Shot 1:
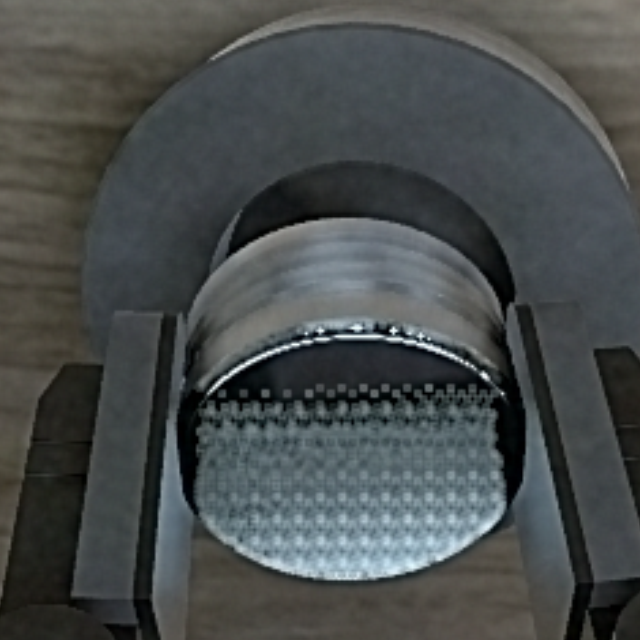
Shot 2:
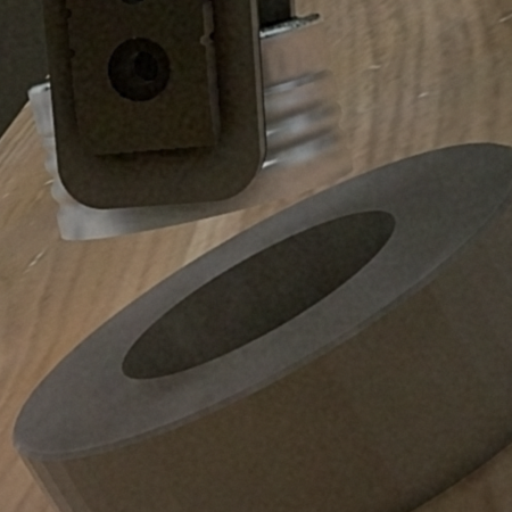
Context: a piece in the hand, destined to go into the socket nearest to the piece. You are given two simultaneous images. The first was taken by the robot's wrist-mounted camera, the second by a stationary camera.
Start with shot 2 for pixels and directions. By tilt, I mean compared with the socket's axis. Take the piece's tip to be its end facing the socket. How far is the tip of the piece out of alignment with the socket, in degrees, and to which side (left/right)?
17.3 degrees, left
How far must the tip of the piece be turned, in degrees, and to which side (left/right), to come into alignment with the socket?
17.3 degrees, right
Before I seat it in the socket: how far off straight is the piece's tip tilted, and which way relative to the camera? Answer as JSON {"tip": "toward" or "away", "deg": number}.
{"tip": "toward", "deg": 5.3}
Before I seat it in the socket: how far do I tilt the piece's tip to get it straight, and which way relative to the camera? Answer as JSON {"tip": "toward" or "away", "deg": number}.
{"tip": "away", "deg": 5.3}
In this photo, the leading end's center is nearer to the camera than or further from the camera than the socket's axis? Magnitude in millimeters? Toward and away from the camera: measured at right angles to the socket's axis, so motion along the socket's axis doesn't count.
nearer, 0.2 mm
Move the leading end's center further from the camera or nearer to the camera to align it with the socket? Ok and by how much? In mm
further, 0.2 mm
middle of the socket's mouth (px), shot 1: [360, 311]
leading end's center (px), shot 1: [345, 352]
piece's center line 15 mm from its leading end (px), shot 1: [351, 443]
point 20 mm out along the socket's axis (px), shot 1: [339, 375]
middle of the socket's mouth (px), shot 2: [255, 293]
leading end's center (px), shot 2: [205, 202]
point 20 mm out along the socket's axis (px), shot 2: [174, 151]
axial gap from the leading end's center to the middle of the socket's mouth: 12.8 mm
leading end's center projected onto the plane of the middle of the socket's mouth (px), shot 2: [257, 293]
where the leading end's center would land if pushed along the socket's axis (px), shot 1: [358, 313]
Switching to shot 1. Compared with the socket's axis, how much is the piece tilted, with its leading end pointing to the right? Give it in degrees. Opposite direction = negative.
-12.7
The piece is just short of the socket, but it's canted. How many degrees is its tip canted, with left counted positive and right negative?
+12.7°
